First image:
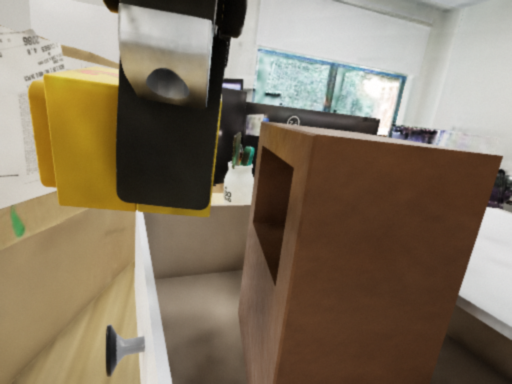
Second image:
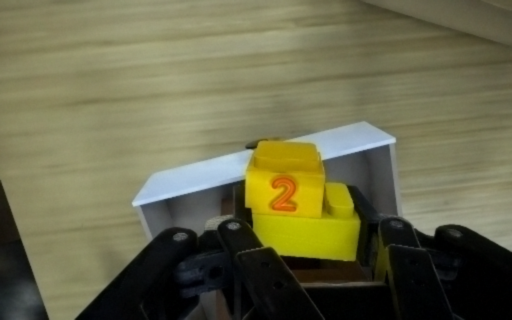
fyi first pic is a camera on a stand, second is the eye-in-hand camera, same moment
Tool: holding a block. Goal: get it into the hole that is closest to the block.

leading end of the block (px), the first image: (215, 139)
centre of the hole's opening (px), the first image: (267, 202)
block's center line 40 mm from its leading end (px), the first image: (83, 122)
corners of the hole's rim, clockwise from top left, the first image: (262, 145), (294, 167), (275, 287), (252, 223)
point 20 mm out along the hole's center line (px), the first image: (209, 198)
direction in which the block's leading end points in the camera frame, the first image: [0.98, 0.10, 0.17]
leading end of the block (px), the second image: (298, 237)
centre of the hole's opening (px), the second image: (285, 250)
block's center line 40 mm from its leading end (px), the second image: (304, 157)
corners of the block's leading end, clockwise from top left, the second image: (252, 218), (344, 224), (355, 261), (243, 252)
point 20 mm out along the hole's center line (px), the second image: (287, 217)
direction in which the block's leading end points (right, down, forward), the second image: [-0.03, 0.95, 0.31]
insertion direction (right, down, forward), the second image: [-0.03, 0.95, 0.30]
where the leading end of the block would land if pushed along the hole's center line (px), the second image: (295, 272)
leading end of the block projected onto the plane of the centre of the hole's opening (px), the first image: (274, 145)
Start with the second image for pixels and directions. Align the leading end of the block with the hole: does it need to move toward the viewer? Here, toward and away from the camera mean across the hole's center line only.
no
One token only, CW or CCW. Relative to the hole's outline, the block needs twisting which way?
CCW
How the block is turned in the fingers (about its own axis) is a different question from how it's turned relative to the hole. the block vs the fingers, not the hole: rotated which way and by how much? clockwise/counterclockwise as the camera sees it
clockwise, 9°
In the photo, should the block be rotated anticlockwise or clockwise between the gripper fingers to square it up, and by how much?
It should be rotated 9° anticlockwise between the fingers.
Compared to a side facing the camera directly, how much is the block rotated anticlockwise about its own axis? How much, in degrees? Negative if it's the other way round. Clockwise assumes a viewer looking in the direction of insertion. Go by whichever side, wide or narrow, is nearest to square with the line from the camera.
3
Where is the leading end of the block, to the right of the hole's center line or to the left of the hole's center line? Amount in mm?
right, 6 mm
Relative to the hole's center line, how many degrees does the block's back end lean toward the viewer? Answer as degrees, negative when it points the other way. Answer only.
1
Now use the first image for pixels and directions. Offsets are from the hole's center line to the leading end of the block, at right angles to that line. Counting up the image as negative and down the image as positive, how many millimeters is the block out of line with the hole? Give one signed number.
-20 mm
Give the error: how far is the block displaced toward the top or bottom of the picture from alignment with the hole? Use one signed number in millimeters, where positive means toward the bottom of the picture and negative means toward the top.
-20 mm
